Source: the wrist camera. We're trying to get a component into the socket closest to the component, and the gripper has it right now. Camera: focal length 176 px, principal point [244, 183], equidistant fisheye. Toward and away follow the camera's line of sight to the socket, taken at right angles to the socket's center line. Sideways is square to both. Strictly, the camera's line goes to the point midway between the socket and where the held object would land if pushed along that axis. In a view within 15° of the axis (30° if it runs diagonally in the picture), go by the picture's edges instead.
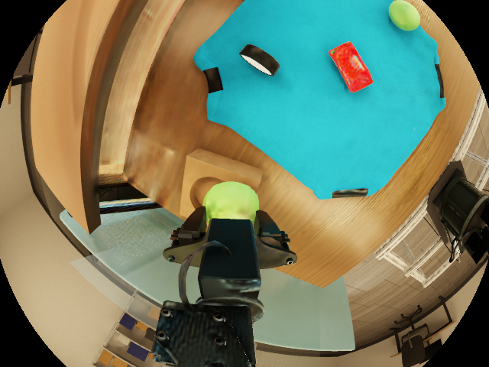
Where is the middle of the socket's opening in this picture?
[213, 201]
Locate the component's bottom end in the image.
[231, 206]
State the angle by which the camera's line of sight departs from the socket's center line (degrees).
37.8
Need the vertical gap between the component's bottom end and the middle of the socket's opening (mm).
15.1
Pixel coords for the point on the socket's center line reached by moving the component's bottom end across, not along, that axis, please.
[208, 207]
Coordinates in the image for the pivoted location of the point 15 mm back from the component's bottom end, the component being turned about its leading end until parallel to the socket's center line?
[227, 214]
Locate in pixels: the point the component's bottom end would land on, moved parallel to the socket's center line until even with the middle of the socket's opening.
[234, 200]
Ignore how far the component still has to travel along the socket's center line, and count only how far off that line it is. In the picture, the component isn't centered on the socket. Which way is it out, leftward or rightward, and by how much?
Rightward, 22.0 mm
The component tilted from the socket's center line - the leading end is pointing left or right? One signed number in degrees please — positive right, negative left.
-12.6
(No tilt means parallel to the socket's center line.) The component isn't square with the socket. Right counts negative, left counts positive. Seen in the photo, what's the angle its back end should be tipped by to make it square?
12.6°
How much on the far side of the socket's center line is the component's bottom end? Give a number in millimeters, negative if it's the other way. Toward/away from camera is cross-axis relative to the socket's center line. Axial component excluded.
-17.1
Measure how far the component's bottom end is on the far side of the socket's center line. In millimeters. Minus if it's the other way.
-17.1
